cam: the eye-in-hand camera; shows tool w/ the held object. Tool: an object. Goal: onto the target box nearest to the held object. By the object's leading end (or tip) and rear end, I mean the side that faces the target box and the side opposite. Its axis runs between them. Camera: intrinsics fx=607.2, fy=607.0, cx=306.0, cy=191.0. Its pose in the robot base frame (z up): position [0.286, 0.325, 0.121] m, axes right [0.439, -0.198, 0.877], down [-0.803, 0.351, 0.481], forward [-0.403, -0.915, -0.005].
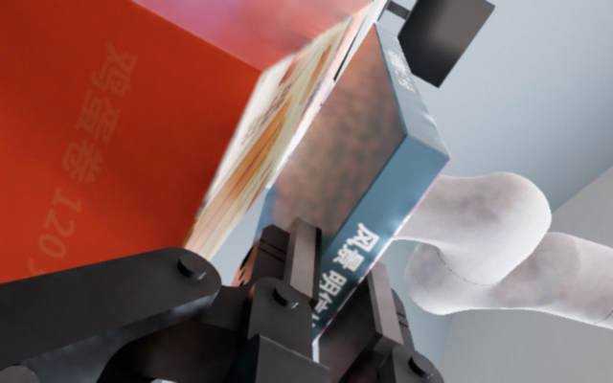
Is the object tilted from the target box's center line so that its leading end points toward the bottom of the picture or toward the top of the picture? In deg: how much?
Up, 1°

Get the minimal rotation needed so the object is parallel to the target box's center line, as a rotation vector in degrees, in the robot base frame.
[-9, 4, 0]

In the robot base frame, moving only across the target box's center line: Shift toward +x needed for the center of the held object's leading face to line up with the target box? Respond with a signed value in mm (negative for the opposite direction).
4

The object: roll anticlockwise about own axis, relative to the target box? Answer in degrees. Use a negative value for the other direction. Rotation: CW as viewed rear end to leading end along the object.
-1

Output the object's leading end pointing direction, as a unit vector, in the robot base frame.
[0.08, 0.15, -0.99]

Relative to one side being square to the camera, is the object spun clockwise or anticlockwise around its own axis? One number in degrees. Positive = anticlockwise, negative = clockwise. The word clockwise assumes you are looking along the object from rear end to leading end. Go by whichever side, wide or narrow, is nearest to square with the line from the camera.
21

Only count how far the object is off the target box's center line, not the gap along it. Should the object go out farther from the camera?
Yes

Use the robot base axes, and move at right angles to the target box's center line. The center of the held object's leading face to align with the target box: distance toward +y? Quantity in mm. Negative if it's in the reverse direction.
-33

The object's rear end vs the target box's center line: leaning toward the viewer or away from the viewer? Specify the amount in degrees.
Away, 10°

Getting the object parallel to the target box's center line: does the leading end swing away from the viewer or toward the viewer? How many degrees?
Away, 10°

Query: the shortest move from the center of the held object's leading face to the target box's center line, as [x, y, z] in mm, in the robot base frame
[4.1, -32.8, 0.0]
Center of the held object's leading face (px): (307, 177)
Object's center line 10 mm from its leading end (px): (331, 191)
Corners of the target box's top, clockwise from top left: (264, 73), (374, 0), (302, 138), (122, 378)
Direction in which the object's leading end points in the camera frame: [-0.86, -0.48, -0.17]
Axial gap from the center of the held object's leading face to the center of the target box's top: 16 mm
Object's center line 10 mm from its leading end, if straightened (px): (332, 191)
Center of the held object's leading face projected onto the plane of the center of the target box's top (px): (267, 155)
